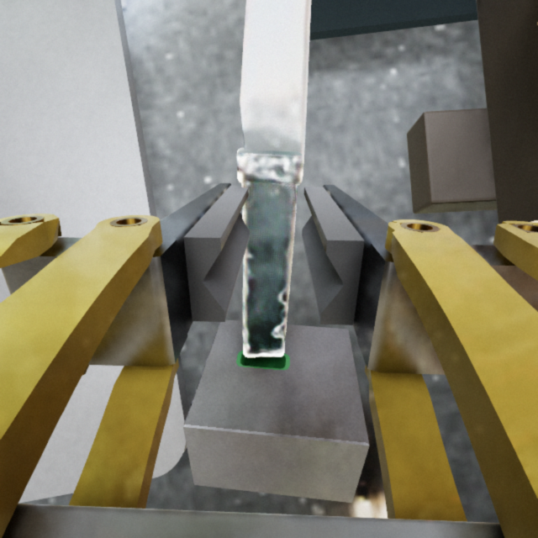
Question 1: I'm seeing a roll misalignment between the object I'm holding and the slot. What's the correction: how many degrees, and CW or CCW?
8° CW
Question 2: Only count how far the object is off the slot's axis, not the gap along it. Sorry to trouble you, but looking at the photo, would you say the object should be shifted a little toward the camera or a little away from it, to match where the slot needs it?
toward
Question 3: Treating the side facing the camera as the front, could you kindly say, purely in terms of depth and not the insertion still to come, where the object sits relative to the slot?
Behind it
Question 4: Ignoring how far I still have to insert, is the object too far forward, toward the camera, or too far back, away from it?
It's too far back.
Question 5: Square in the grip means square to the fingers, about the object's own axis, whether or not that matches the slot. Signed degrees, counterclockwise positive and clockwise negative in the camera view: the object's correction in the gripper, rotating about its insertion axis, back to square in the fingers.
-5°
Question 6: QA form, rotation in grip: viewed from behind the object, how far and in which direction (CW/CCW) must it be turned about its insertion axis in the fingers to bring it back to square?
5° CW
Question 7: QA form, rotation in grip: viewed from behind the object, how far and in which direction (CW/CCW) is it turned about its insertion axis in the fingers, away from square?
5° CCW
